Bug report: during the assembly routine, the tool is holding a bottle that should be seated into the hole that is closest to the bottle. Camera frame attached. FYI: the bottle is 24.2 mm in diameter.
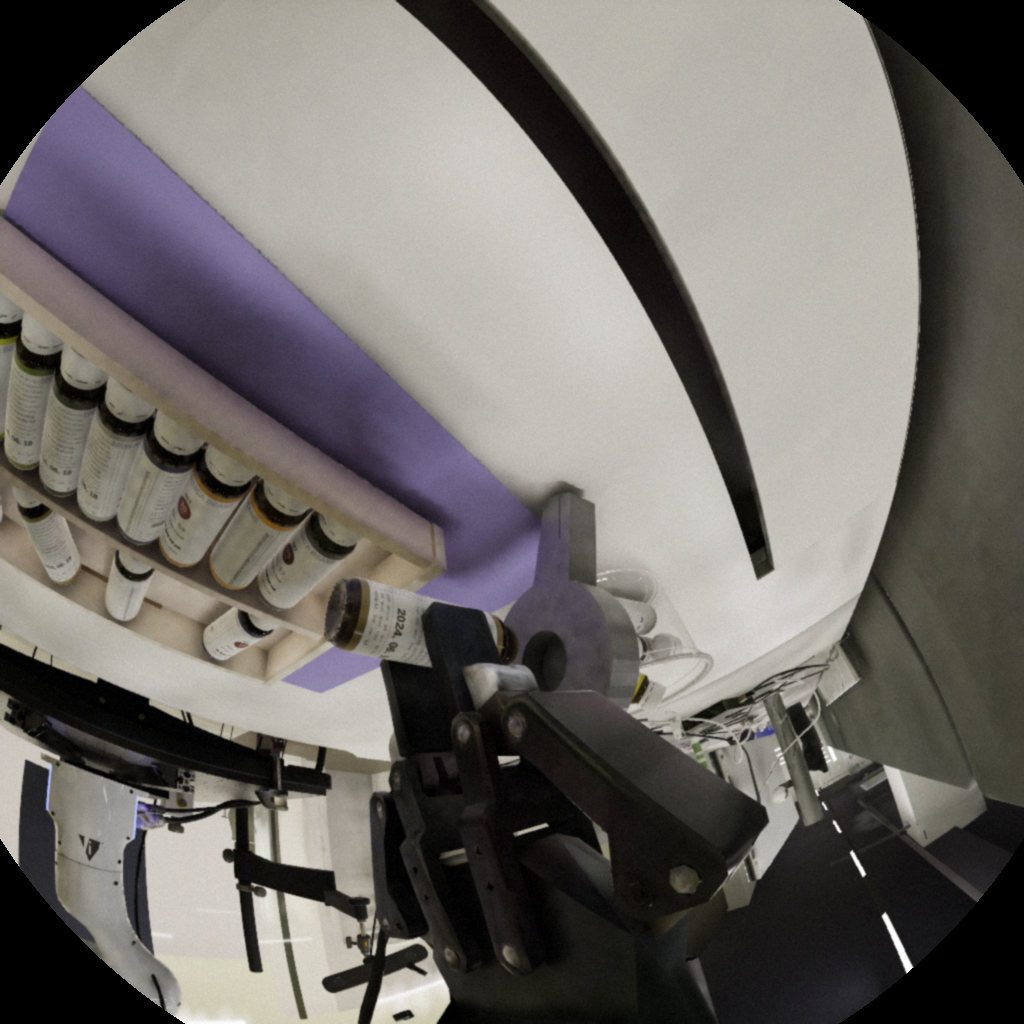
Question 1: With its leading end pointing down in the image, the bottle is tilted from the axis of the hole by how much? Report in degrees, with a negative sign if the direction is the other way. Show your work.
Leading end at (503, 647)
50 mm back along its center line: (390, 623)
If it were straight, that would be at (385, 627)
The difference has a component of 4.2 px up in the image
At about 2.93 px/mm, that's 4.2 / 2.93 = 1.4 mm
Its back end leans asin(1.4 / 50) = 2° that way, so its leading end points down in the image
Answer: +2
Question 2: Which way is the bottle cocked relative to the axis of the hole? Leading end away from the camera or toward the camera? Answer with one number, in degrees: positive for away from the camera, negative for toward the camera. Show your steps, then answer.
Leading end at (503, 647)
50 mm back along its center line: (390, 623)
If it were straight, that would be at (385, 627)
The difference has a component of 3.7 px toward the camera
At about 1.03 px/mm, that's 3.7 / 1.03 = 3.6 mm
Its back end leans asin(3.6 / 50) = 4° that way, so its leading end points away from the camera
Answer: +4
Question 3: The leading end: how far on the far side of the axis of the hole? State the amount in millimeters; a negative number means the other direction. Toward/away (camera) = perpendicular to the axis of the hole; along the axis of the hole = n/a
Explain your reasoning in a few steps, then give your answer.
Leading end at (503, 647), hole at (542, 662)
Gap along the axis ≈ 17.6 mm
Pushed straight in, it lands at (537, 651)
Its miss has a component of 6.9 px away from the camera
Scale that way ≈ 1.57 px/mm
Offset = 6.9 / 1.57 = 4.4 mm
Answer: +4.4
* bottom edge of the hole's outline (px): (538, 695)
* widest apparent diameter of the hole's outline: 66 px
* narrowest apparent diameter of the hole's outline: 44 px
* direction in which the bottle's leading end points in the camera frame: [0.74, 0.33, 0.58]
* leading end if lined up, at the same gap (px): (509, 659)
